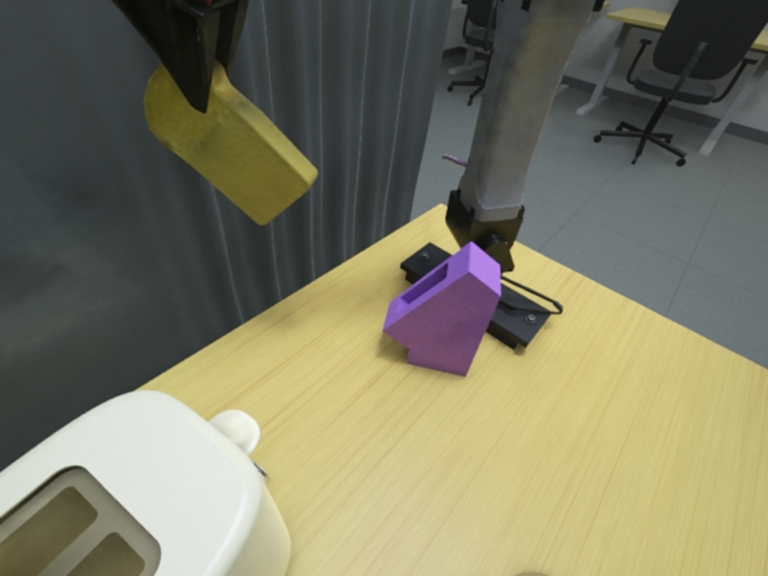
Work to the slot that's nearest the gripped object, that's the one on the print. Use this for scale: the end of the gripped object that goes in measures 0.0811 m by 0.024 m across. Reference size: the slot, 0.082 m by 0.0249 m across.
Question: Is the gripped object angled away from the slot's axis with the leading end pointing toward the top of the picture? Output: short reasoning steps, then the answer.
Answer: Leading end at [290, 202]
50 mm back along its center line: [247, 161]
If it were straight, that would be at [243, 168]
The difference has a component of 8.0 px toward the top of the picture
At about 1.11 px/mm, that's 8.0 / 1.11 = 7.2 mm
Its back end leans asin(7.2 / 50) = 8° that way, so its leading end points toward the bottom of the picture
=> no

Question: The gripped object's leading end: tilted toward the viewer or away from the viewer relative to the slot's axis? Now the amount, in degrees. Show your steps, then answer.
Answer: If it were straight, the gripped object would be seen about 90° from end-on
It's seen about 82° from end-on
Its back end leans 90 - 82 = 8° toward the viewer, so its leading end points away from the viewer
=> away, 8 degrees
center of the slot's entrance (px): [421, 288]
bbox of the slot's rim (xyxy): [395, 261, 448, 313]
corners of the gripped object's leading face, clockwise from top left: [272, 213], [319, 175], [310, 188], [263, 227]
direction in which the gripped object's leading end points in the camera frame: [0.65, 0.62, 0.45]
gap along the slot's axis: 161.9 mm
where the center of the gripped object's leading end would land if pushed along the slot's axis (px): [417, 293]
